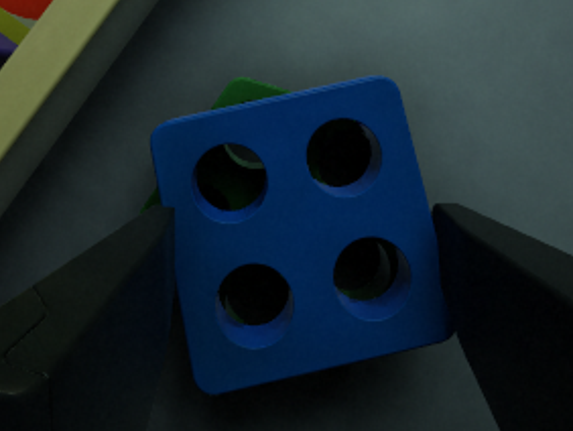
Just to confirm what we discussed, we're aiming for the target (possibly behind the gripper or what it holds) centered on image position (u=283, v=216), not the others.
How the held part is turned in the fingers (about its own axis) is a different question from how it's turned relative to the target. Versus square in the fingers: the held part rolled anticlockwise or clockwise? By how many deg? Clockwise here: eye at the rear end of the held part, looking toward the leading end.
12° anticlockwise
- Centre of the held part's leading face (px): (295, 217)
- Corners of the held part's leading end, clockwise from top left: (153, 122), (384, 72), (445, 317), (200, 374)
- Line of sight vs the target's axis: 13°
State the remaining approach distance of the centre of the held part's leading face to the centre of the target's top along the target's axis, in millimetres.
Unclear from nearly end-on: roughly 0 to 7 mm. A look from the side would settle it.
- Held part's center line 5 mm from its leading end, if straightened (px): (298, 224)
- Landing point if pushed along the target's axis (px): (294, 212)
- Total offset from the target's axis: 2.1 mm
